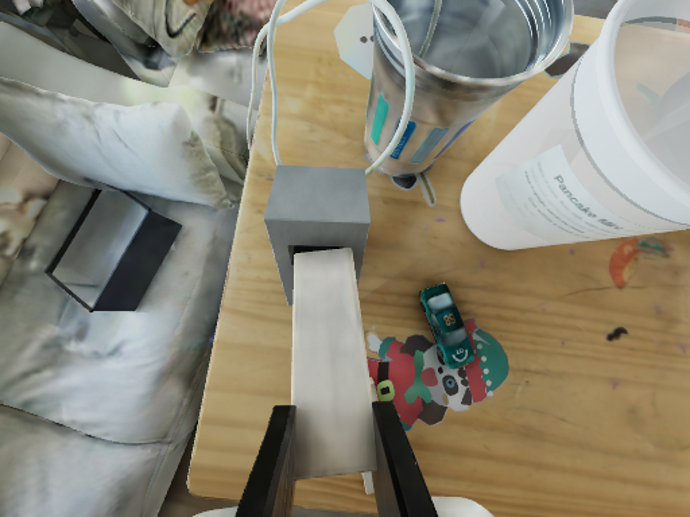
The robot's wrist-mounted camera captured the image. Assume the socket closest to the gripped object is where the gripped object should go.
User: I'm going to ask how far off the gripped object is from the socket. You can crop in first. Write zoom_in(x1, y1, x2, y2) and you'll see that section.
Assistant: zoom_in(150, 97, 570, 517)
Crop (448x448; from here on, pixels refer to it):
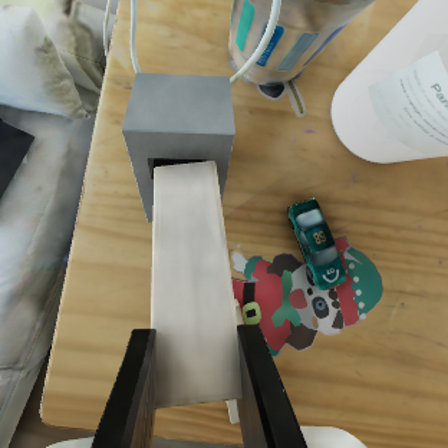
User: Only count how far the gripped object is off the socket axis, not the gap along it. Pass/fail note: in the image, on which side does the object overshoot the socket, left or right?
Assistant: Right
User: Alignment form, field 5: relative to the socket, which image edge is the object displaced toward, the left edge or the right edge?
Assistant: Right edge
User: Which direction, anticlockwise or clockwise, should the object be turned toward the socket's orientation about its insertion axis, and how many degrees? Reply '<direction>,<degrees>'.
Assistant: clockwise,6
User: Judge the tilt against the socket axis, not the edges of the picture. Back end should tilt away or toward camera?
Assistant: toward
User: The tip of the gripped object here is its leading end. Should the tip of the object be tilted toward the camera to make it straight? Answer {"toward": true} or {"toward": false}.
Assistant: {"toward": false}
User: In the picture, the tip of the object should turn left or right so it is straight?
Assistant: right
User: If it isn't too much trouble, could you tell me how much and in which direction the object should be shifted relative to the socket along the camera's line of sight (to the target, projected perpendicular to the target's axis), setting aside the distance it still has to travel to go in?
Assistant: 3.1 mm away from the camera
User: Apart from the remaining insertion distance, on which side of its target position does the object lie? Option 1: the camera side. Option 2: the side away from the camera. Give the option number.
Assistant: 1
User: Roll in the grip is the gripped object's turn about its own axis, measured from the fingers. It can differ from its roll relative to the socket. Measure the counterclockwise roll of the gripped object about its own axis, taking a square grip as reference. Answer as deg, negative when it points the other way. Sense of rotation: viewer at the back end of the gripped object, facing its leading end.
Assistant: 5
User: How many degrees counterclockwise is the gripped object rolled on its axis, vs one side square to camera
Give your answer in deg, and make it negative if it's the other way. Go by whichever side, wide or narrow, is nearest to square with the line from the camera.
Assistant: 5
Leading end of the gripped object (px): (186, 172)
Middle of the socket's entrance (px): (178, 169)
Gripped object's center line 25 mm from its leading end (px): (189, 226)
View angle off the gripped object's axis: 56 degrees
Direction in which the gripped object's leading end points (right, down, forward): [-0.09, -0.83, 0.55]
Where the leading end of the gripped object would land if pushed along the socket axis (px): (187, 166)
